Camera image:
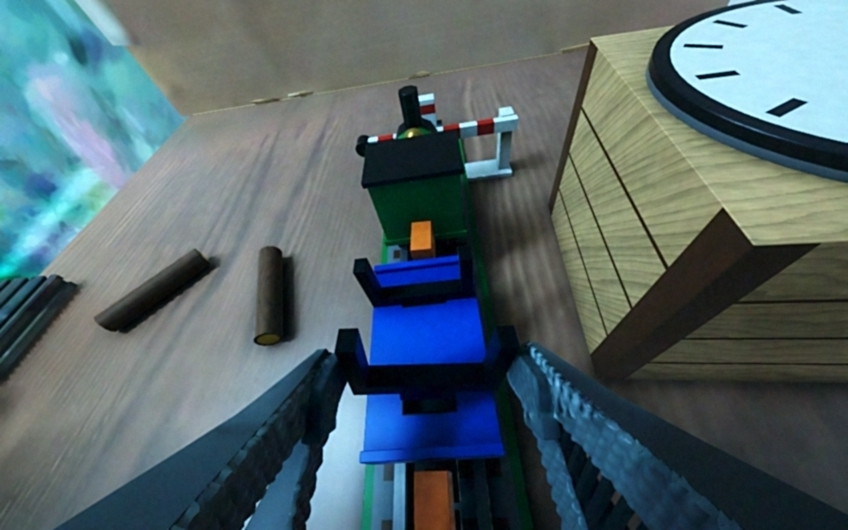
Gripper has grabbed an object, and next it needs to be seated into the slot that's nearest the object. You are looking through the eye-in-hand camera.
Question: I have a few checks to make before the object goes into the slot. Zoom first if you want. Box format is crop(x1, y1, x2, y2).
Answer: crop(370, 320, 480, 430)
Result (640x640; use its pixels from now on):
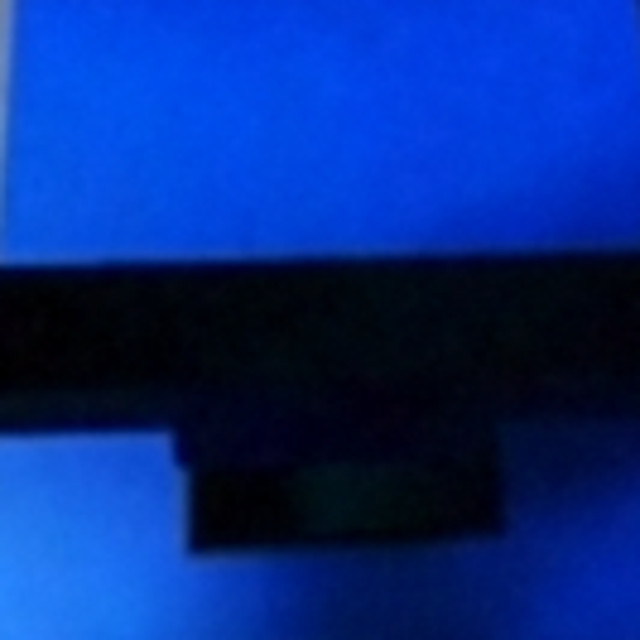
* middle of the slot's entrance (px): [339, 461]
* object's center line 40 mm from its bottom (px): [334, 134]
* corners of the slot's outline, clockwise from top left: [197, 404], [477, 381], [491, 522], [197, 544]
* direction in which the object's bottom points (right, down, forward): [-0.01, 0.69, 0.73]
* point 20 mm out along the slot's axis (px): [298, 394]
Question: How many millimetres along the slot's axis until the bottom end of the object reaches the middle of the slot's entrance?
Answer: Hard to tell from nearly end-on: probably 0 to 15 mm. A side view would settle it.
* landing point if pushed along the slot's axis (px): [344, 455]
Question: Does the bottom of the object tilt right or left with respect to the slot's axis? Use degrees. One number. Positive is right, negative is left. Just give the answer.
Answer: -9
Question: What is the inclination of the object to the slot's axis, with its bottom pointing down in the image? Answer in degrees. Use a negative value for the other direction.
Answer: 7
